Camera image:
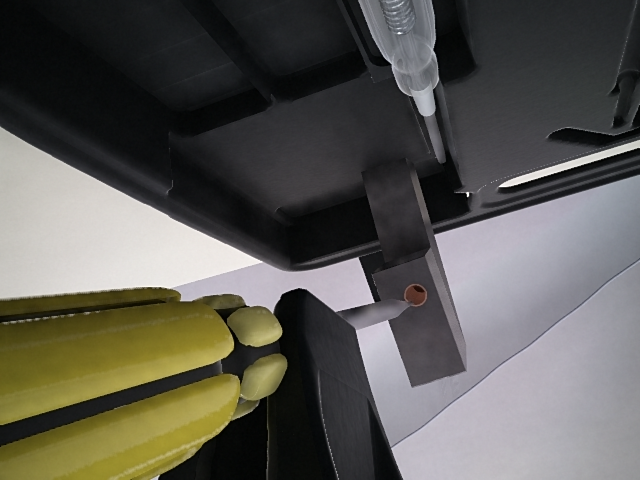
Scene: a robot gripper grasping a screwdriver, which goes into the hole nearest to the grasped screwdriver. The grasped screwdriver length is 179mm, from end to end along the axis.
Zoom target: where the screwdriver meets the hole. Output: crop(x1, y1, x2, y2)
crop(350, 250, 450, 350)
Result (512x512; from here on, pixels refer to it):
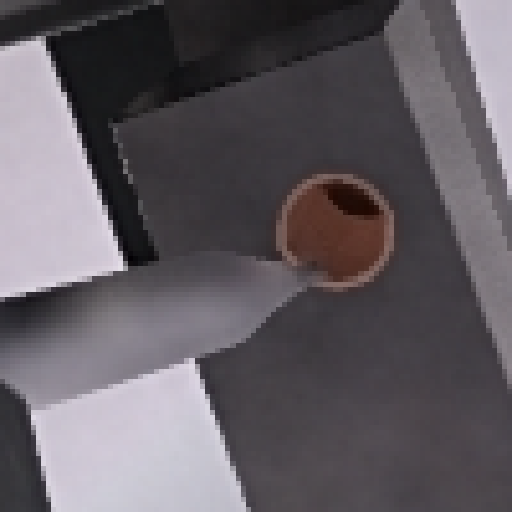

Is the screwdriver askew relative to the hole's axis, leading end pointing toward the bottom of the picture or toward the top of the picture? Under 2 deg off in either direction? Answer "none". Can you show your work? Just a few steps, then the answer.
Leading end at [280, 281]
30 mm back along its center line: [104, 331]
If it were straight, that would be at [223, 382]
The difference has a component of 44.7 px toward the top of the picture
At about 21.69 px/mm, that's 44.7 / 21.69 = 2.1 mm
Its tail end leans asin(2.1 / 30) = 4° that way, so its leading end points toward the bottom of the picture
=> Down

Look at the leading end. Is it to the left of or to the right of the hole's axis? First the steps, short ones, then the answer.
Leading end at [280, 281], hole at [335, 231]
Gap along the axis ≈ 6.1 mm
Pushed straight in, it lands at [290, 264]
Its miss has a component of 45.2 px to the left
Scale that way ≈ 18.05 px/mm
Offset = 45.2 / 18.05 = 2.5 mm
=> Left

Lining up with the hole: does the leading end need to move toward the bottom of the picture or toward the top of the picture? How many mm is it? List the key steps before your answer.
Leading end at [280, 281], hole at [335, 231]
Gap along the axis ≈ 6.1 mm
Pushed straight in, it lands at [290, 264]
Its miss has a component of 34.1 px toward the bottom of the picture
Scale that way ≈ 17.79 px/mm
Offset = 34.1 / 17.79 = 1.9 mm
=> Up, 1.9 mm
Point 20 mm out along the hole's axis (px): [307, 287]
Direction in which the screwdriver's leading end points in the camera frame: [0.39, 0.01, 0.92]
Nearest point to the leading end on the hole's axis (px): [327, 247]
